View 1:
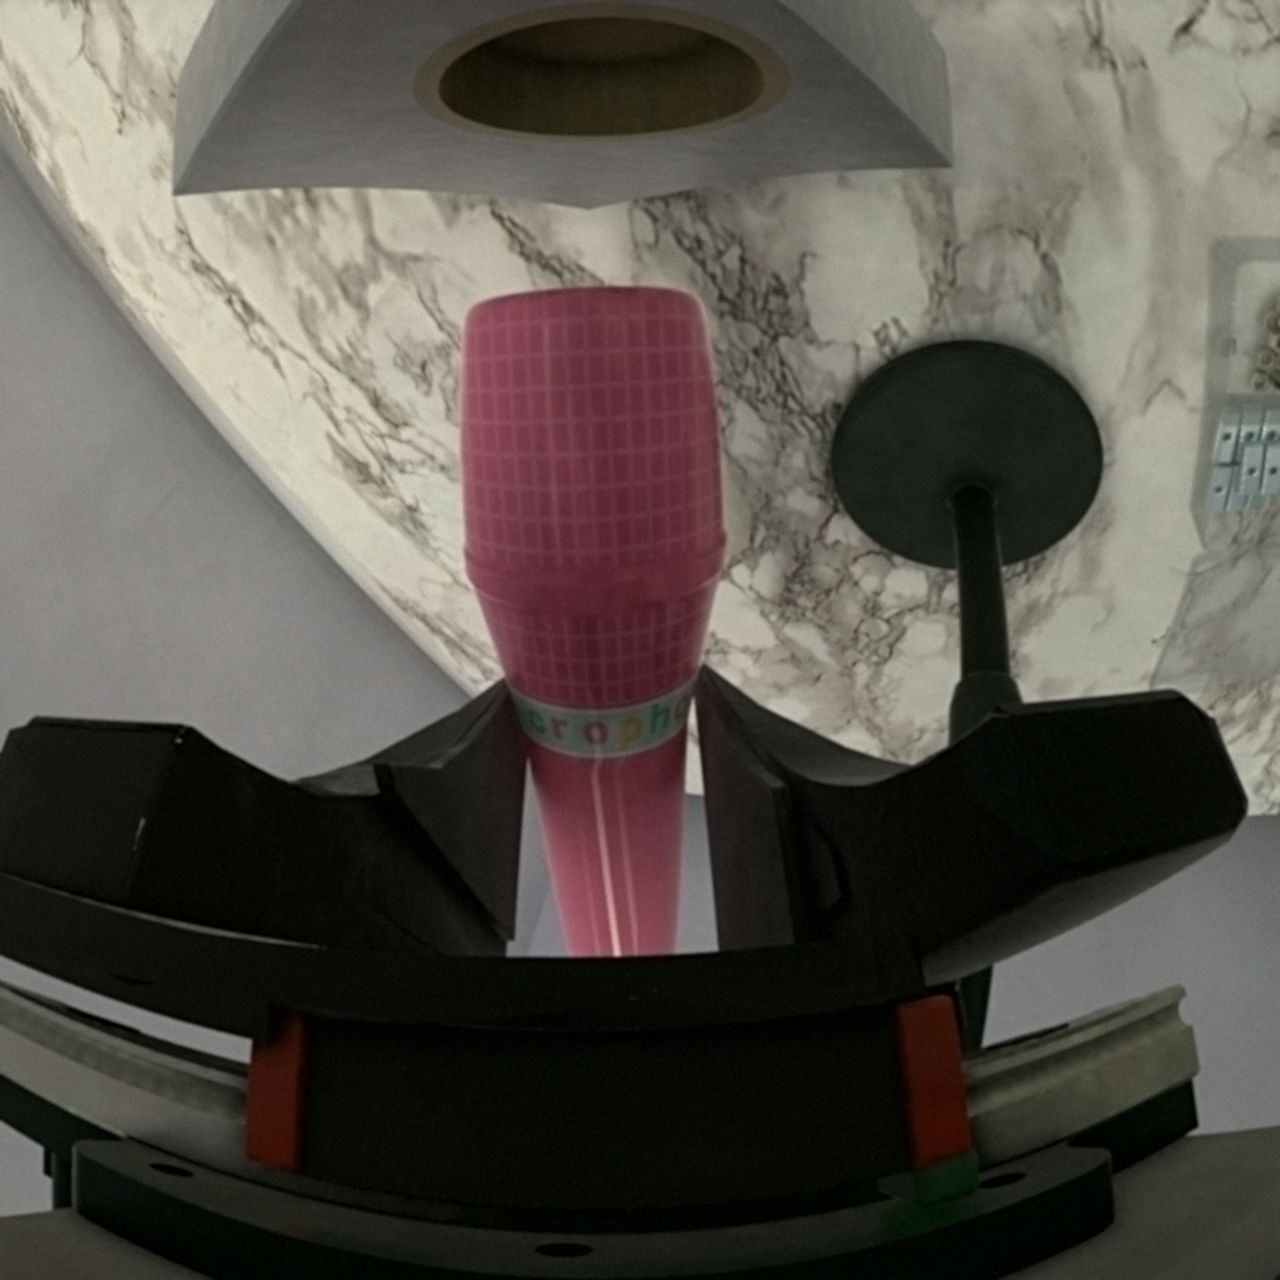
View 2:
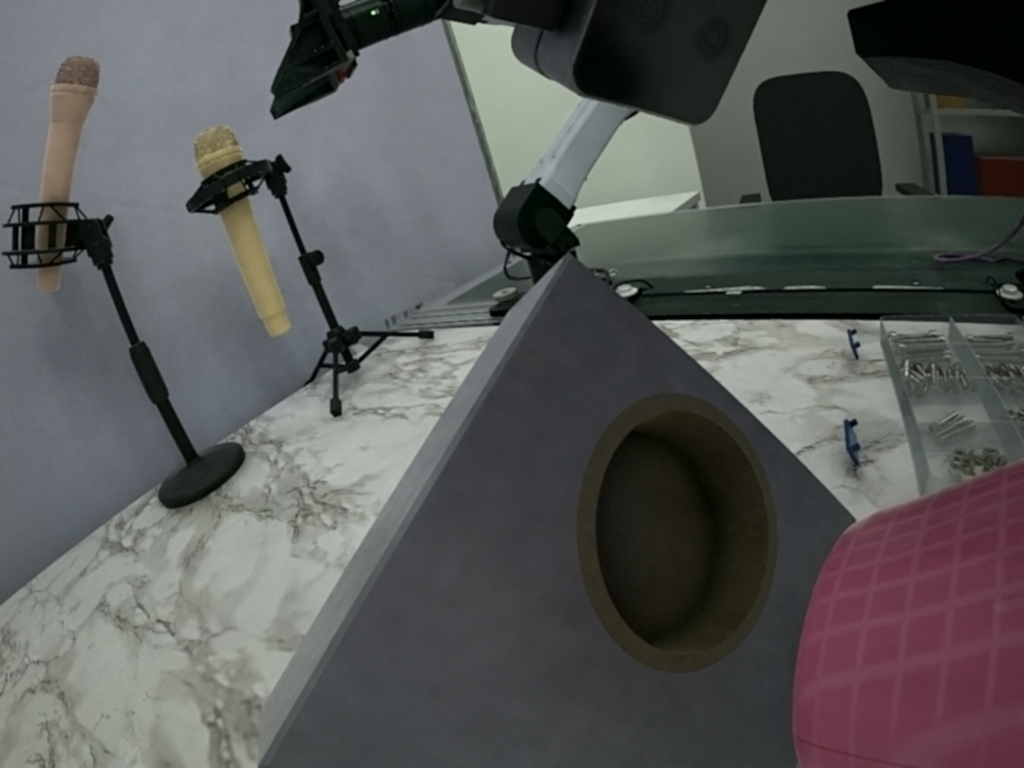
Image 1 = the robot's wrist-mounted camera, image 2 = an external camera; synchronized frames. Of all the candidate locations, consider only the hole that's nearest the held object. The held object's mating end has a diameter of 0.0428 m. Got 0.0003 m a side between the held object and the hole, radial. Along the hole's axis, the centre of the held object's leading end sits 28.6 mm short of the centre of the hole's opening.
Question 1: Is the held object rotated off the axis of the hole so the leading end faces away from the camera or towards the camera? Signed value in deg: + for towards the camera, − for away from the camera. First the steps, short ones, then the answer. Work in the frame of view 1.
Leading end at (583, 293)
50 mm back along its center line: (596, 570)
If it were straight, that would be at (592, 572)
The difference has a component of 2.3 px away from the camera
At about 1.82 px/mm, that's 2.3 / 1.82 = 1.3 mm
Its back end leans asin(1.3 / 50) = 1° that way, so its leading end points towards the camera
So: 1

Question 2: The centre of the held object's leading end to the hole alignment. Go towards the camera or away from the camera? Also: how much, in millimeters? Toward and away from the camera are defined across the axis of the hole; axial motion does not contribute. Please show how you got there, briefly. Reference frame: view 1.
View 1: leading end at (583, 293), hole at (601, 88)
View 2: leading end at (856, 657), hole at (696, 530)
Let g be the gap along the axis, d the offset away from view 1's camera, and s the offset to the right in view 1
s ≈ -3.1 mm
In view 1 it looks 34.9 mm out along the axis: 0.92 g + 0.4 d + 0.01 s = 34.9
In view 2 it looks 21.8 mm across the axis (down is positive): 0.98 d - 0.21 s = 21.8
Solving: g = 28.6 mm, d = 21.6 mm
So: 21.6 mm towards

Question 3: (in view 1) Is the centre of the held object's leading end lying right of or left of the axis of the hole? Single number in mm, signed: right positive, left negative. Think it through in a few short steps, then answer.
Leading end at (583, 293), hole at (601, 88)
Gap along the axis ≈ 28.6 mm
Pushed straight in, it lands at (580, 136)
Its miss has a component of 20.9 px left
Scale that way ≈ 6.7 px/mm
Offset = 20.9 / 6.7 = 3.1 mm
So: -3.1

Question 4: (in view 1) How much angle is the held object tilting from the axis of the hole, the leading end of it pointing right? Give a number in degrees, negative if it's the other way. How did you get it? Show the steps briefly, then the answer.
Leading end at (583, 293)
50 mm back along its center line: (596, 570)
If it were straight, that would be at (592, 572)
The difference has a component of 4.0 px right
At about 5.41 px/mm, that's 4.0 / 5.41 = 0.7 mm
Its back end leans asin(0.7 / 50) = 1° that way, so its leading end points left
So: -1
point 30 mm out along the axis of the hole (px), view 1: (604, 288)
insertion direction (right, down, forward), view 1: [-0.01, -0.90, -0.44]
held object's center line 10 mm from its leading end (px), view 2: (920, 657)
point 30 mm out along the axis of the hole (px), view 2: (849, 504)
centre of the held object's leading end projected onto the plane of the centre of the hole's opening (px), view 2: (710, 649)

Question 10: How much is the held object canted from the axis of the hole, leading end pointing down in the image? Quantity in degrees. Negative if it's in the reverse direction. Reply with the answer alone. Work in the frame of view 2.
-1
